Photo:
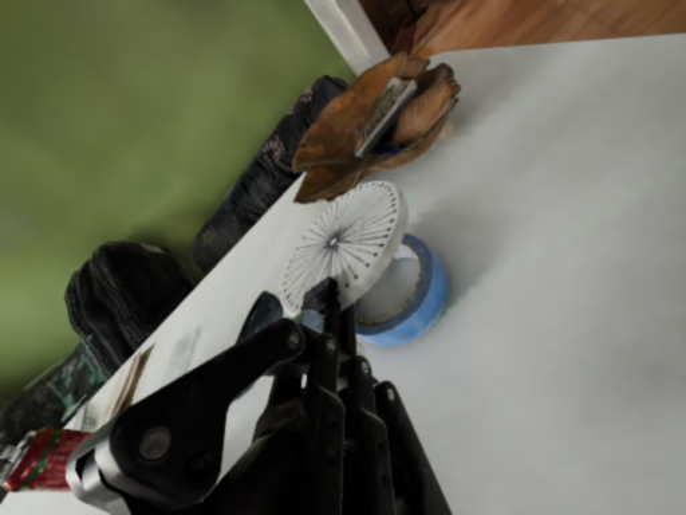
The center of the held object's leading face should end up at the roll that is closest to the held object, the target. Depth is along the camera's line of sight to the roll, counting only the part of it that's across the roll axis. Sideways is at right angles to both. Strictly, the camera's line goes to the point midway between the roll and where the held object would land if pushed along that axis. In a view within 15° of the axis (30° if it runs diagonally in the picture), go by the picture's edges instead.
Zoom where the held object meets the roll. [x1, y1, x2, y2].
[230, 160, 510, 440]
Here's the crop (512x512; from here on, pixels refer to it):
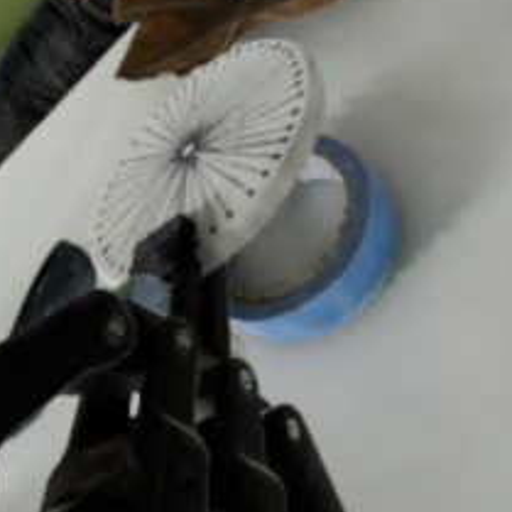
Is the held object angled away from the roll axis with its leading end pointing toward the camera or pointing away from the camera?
Toward
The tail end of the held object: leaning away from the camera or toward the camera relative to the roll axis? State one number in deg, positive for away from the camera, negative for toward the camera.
7
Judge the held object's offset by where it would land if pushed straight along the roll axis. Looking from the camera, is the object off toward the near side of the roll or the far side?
Near side
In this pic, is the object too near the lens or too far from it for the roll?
Too near
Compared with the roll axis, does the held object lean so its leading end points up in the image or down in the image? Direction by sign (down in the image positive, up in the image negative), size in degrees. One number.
1
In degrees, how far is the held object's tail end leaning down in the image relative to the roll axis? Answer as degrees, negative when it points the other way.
-1
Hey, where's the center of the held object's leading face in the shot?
(202, 163)
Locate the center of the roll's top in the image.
(270, 219)
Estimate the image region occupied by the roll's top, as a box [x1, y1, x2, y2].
[190, 133, 369, 321]
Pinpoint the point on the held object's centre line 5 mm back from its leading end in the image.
(192, 155)
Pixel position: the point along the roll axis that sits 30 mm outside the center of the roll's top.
(230, 186)
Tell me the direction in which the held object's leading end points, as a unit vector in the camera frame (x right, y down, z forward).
[0.67, 0.56, 0.49]
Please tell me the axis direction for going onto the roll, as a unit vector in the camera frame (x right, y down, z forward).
[0.63, 0.51, 0.59]
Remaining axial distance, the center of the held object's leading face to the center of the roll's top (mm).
60.6 mm
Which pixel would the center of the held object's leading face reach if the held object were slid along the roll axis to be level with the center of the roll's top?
(292, 237)
